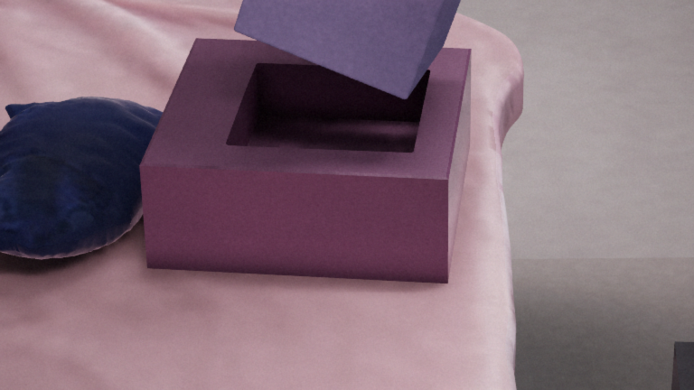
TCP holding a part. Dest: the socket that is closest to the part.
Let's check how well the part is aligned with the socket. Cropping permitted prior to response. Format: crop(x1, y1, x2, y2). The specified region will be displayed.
crop(210, 0, 580, 370)
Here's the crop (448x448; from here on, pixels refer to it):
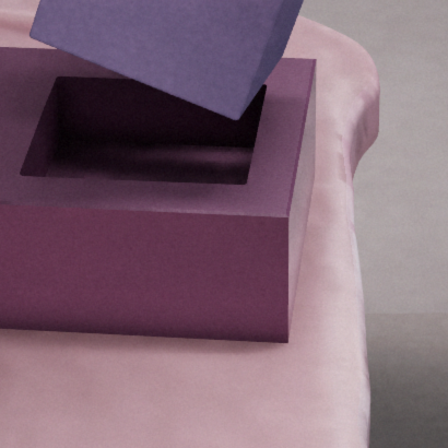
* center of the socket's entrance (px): (146, 128)
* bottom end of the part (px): (159, 48)
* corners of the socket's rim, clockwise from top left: (55, 76), (267, 84), (246, 185), (18, 175)
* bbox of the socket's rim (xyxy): [18, 76, 267, 185]
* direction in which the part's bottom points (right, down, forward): [-0.32, 0.86, 0.41]
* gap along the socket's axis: 29.3 mm
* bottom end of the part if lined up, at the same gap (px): (144, 47)
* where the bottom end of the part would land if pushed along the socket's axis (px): (160, 130)
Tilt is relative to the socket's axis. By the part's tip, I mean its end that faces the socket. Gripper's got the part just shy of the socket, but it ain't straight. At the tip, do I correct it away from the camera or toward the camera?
Away
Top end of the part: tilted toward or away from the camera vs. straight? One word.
away
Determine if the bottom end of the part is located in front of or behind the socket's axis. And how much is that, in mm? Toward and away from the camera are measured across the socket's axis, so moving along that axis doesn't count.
in front, 1.3 mm
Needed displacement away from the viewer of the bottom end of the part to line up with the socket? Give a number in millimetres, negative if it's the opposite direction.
1.3
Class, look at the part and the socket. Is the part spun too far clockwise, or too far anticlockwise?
clockwise
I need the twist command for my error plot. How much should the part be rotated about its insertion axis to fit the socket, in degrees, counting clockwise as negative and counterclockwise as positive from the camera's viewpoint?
8°
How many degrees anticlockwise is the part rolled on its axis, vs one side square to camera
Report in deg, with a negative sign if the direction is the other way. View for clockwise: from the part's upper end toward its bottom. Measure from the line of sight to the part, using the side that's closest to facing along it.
-8
